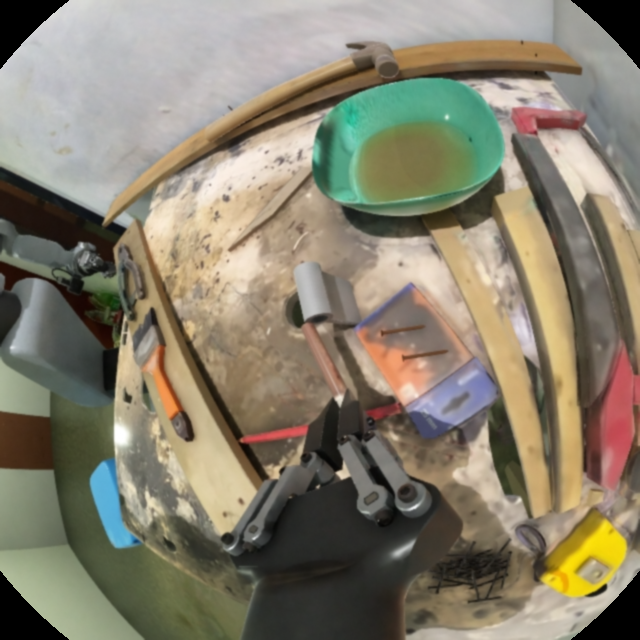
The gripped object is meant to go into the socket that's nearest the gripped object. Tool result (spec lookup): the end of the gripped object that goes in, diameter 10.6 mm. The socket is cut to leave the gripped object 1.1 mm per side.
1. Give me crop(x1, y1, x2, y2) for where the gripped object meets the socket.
crop(240, 300, 340, 400)
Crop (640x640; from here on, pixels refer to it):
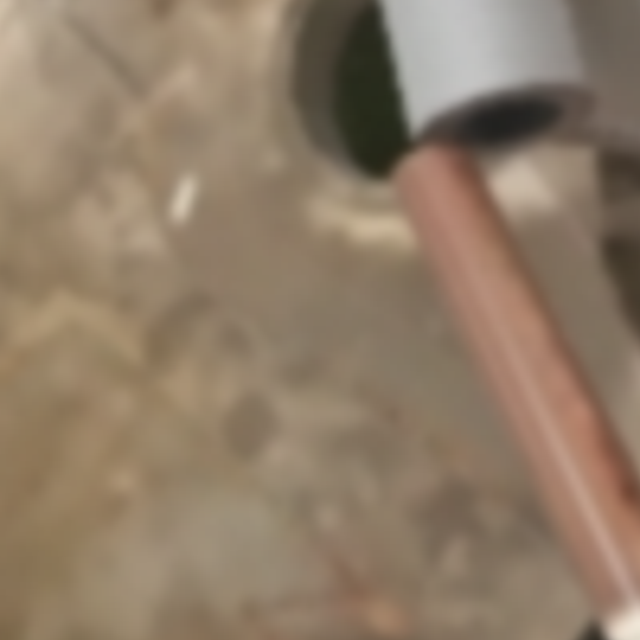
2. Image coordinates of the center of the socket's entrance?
(507, 122)
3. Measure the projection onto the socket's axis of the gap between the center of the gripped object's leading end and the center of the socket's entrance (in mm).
2.0 mm
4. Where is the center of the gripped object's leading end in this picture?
(426, 159)
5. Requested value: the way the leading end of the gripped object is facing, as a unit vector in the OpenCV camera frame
[-0.44, -0.84, 0.33]
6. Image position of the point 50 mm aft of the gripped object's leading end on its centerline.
(627, 559)
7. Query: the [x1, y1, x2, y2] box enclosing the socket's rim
[451, 98, 562, 146]
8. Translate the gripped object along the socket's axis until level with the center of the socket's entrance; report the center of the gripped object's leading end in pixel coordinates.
(422, 142)
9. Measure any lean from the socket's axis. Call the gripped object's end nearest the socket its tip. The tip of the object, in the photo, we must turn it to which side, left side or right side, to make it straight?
right
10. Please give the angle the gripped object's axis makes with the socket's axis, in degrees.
13°
